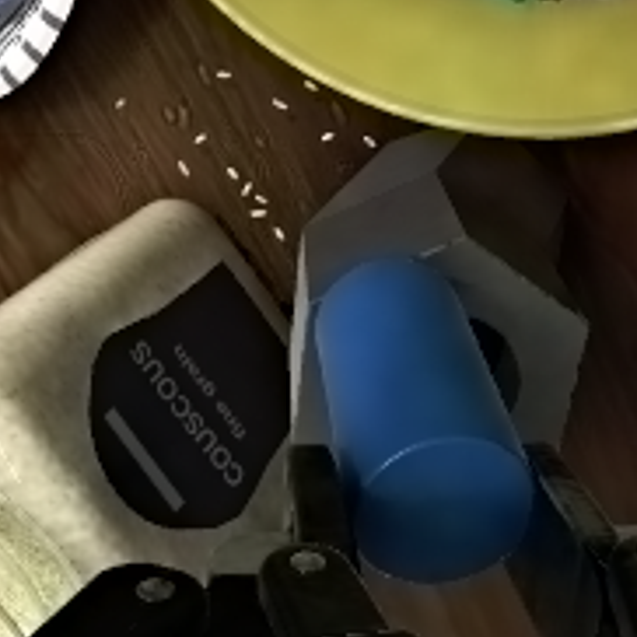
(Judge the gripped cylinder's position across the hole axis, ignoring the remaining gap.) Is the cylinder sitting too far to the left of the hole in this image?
Yes
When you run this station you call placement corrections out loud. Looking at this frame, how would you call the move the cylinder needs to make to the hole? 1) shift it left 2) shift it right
2
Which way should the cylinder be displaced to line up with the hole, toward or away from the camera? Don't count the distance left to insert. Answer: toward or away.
away
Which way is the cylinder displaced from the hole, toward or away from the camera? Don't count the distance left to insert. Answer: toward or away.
toward
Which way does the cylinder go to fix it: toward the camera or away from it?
Away from the camera, 19 mm.
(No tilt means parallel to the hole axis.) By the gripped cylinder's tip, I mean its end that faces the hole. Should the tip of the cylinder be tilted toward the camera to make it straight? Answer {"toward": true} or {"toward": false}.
{"toward": false}
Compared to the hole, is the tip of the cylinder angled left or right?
Left.
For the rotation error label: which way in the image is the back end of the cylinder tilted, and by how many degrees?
Right, 2°
